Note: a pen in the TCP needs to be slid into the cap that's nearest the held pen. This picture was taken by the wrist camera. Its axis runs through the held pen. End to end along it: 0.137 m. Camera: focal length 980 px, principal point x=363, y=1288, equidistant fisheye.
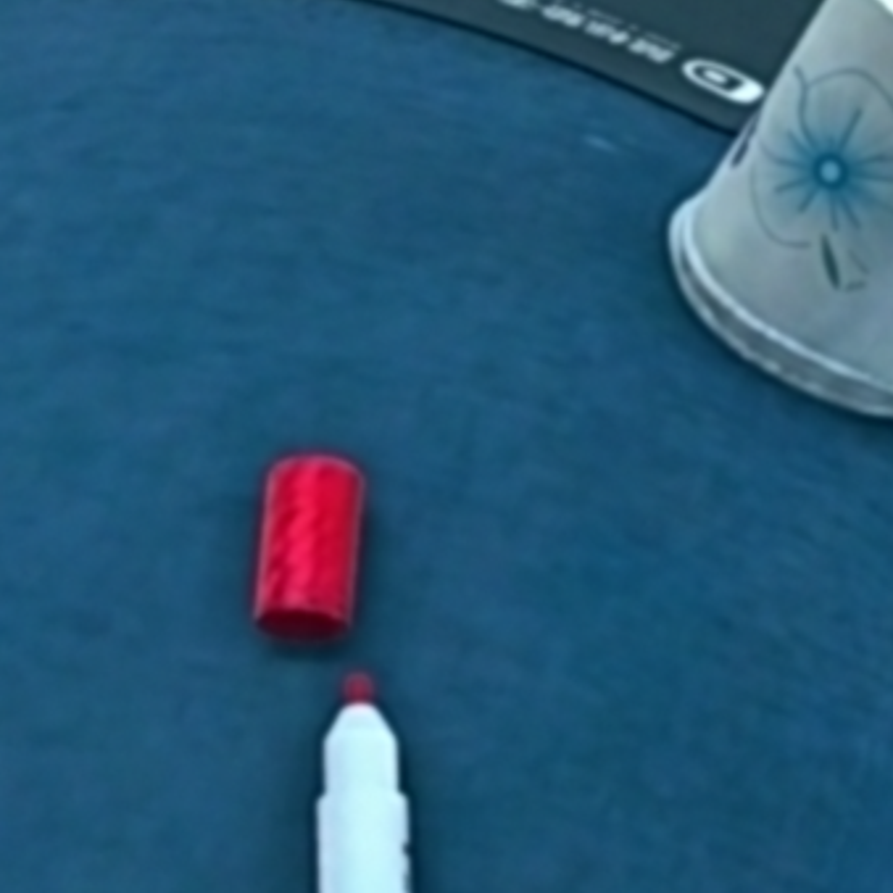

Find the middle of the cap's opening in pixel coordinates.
x=302, y=626
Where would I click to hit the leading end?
x=358, y=676
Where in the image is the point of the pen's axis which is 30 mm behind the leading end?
x=363, y=835
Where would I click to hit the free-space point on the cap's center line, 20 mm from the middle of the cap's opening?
x=293, y=734
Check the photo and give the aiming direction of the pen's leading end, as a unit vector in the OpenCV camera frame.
[-0.03, -0.99, -0.13]
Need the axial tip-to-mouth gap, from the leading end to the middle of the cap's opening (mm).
7.3 mm
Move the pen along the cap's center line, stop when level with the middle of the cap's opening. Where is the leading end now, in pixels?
x=360, y=639
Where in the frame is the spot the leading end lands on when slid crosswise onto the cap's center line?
x=299, y=665
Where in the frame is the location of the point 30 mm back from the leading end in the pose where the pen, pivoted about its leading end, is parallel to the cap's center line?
x=346, y=841
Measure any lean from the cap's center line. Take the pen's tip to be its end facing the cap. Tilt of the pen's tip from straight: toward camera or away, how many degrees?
Away, 9°
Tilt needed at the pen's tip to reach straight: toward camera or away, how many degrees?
Toward, 9°
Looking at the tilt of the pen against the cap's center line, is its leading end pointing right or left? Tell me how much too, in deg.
left, 5 degrees
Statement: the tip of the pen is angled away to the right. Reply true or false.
false
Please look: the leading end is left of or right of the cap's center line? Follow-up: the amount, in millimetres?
right, 9.9 mm
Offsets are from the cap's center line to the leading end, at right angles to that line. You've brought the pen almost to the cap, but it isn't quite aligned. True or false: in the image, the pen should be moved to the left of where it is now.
True
